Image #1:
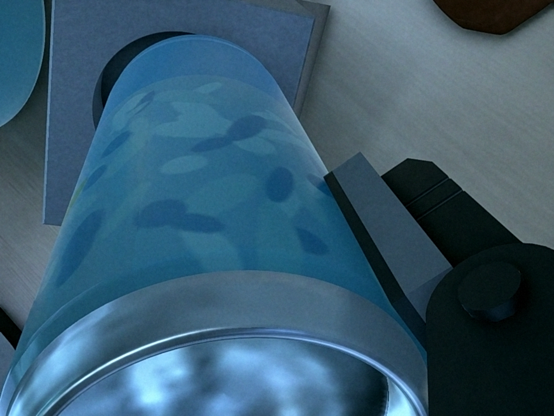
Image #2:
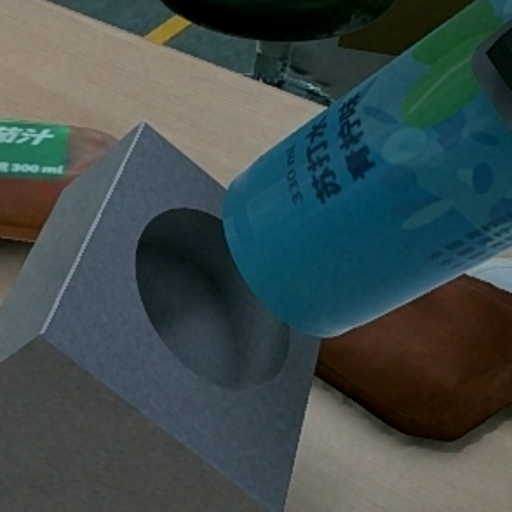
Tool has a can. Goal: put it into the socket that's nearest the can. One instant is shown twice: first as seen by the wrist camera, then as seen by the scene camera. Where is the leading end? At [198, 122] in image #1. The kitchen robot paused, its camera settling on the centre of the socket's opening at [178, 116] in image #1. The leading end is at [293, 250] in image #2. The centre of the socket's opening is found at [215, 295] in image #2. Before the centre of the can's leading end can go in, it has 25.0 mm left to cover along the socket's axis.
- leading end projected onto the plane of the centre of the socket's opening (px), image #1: [196, 97]
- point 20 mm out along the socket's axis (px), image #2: [262, 265]

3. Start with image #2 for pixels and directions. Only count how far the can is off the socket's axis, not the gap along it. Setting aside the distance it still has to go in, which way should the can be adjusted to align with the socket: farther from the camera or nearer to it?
Nearer

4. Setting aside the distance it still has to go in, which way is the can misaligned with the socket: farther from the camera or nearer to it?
Farther
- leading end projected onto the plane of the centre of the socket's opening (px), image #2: [234, 287]
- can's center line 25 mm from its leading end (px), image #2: [361, 208]
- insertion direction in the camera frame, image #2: [-0.55, 0.49, 0.68]

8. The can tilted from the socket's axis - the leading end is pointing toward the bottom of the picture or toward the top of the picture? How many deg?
0°

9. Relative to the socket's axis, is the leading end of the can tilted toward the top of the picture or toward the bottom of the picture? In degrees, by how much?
0°
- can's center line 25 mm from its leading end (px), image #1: [201, 154]
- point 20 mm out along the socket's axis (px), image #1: [177, 137]

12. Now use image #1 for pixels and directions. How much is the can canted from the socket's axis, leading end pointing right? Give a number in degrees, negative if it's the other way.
-1
